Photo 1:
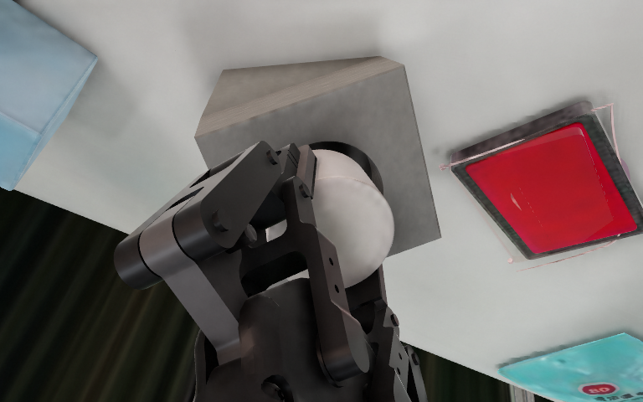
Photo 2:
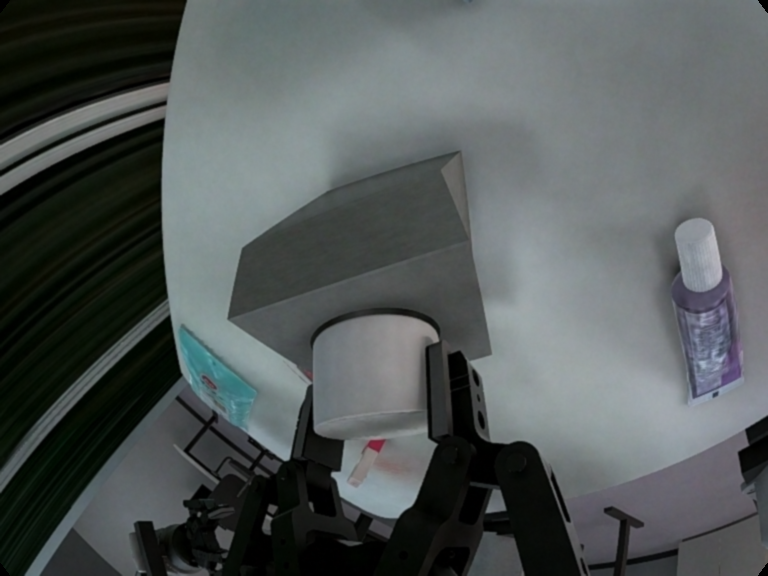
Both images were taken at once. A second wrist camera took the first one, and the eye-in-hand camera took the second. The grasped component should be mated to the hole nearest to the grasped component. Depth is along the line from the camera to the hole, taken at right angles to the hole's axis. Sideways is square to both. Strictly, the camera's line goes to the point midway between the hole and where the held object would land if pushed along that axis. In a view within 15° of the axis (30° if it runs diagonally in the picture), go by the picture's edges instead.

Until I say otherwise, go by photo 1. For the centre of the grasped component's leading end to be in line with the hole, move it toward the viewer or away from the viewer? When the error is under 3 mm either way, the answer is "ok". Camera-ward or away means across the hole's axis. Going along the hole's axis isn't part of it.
ok

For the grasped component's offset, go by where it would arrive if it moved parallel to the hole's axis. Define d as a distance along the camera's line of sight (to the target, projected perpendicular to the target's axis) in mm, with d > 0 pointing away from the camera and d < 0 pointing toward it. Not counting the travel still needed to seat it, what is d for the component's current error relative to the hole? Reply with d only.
-1.8
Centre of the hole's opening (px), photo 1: [326, 198]
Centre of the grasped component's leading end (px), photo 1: [317, 201]
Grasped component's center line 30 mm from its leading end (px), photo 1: [329, 229]
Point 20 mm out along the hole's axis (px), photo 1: [333, 215]
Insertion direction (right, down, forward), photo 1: [-0.16, -0.39, 0.91]
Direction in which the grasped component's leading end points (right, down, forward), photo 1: [-0.18, -0.40, 0.90]
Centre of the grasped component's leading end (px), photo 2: [375, 345]
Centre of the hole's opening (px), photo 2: [375, 343]
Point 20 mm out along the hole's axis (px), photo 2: [380, 384]
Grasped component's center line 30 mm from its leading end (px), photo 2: [382, 412]
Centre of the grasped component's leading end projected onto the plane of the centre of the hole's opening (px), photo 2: [375, 338]
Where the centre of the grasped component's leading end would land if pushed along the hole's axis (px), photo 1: [316, 199]
